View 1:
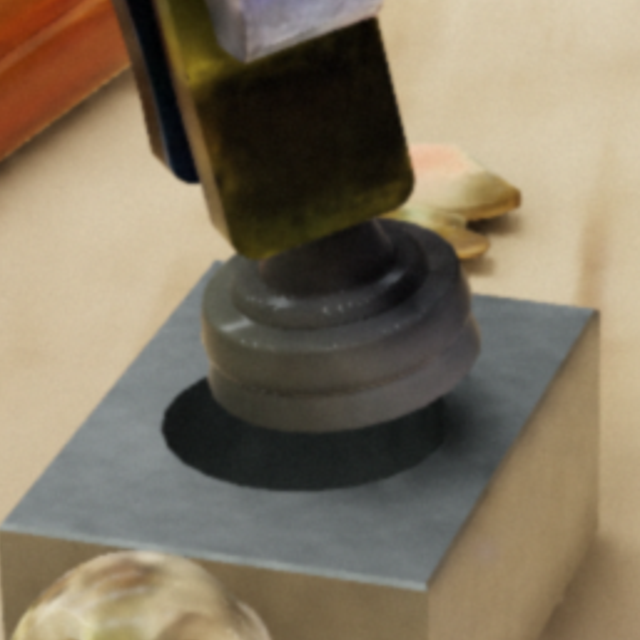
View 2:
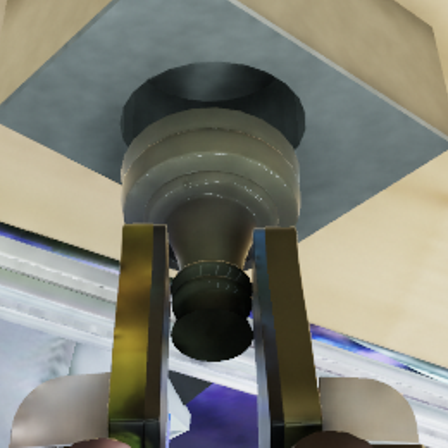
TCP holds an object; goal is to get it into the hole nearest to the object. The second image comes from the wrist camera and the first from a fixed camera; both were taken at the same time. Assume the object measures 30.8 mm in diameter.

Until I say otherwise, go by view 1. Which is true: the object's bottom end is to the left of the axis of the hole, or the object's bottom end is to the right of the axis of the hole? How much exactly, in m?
0.0045 m right
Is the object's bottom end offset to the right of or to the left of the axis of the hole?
Right
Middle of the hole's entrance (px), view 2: [212, 126]
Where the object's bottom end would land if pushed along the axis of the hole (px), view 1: [346, 415]
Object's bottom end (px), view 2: [210, 176]
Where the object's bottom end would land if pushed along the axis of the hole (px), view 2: [209, 143]
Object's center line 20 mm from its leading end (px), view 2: [211, 262]
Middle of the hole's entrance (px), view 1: [306, 421]
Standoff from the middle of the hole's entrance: 0.0074 m
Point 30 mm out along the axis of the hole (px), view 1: [299, 181]
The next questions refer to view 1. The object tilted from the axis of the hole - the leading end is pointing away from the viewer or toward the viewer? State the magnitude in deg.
3.5° away
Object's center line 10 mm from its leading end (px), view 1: [330, 281]
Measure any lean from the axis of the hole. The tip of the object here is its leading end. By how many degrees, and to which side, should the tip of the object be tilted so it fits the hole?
8.1° to the left
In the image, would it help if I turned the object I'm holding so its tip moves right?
No
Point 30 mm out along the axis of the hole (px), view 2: [215, 272]
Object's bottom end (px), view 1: [345, 357]
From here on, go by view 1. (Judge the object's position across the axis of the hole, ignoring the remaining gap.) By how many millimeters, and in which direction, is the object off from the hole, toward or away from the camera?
1.2 mm away from the camera
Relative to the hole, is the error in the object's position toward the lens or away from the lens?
Away from the lens
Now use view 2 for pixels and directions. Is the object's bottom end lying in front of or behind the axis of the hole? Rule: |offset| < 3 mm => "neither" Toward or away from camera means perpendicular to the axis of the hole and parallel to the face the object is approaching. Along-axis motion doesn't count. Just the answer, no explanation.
Behind
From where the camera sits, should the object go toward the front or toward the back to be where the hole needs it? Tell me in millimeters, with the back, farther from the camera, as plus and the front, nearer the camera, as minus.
-4.6 mm
